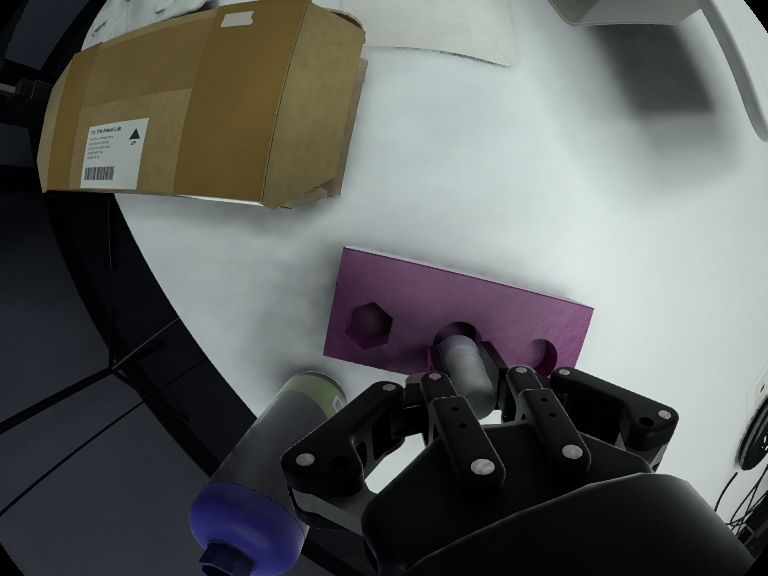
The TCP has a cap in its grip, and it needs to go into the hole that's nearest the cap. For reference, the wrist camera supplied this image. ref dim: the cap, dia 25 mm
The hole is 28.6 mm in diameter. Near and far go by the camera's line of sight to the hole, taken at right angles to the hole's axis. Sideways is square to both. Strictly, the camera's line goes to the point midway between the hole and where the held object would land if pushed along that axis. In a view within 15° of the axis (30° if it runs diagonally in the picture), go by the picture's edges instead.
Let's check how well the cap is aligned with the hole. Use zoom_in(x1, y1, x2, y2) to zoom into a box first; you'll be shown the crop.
zoom_in(390, 300, 510, 420)
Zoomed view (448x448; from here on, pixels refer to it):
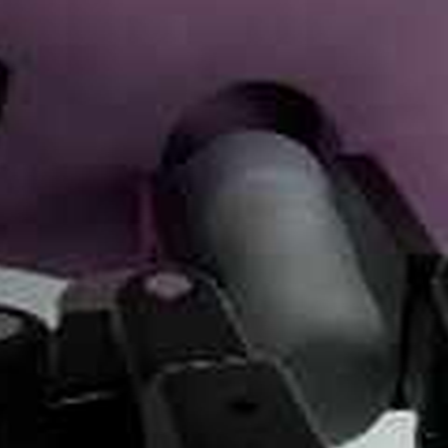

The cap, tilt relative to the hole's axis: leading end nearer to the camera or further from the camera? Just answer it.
Nearer

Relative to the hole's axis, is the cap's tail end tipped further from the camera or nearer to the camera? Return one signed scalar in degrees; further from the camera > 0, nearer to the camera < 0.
4

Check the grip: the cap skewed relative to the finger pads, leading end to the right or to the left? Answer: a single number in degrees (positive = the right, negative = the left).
0

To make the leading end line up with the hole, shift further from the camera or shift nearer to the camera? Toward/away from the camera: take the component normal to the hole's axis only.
Nearer

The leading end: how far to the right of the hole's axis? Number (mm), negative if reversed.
-3.1

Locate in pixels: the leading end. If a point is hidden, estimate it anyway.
(246, 206)

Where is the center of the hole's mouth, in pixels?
(253, 171)

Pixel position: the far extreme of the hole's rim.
(289, 249)

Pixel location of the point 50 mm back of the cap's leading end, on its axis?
(320, 388)

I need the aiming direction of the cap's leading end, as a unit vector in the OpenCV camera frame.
[0.03, -0.22, 0.97]

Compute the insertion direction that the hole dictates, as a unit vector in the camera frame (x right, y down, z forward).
[0.06, -0.15, 0.99]

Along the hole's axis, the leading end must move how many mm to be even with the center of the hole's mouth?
1.0 mm

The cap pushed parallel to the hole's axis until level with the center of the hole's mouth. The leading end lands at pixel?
(245, 203)

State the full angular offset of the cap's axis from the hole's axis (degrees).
4 degrees
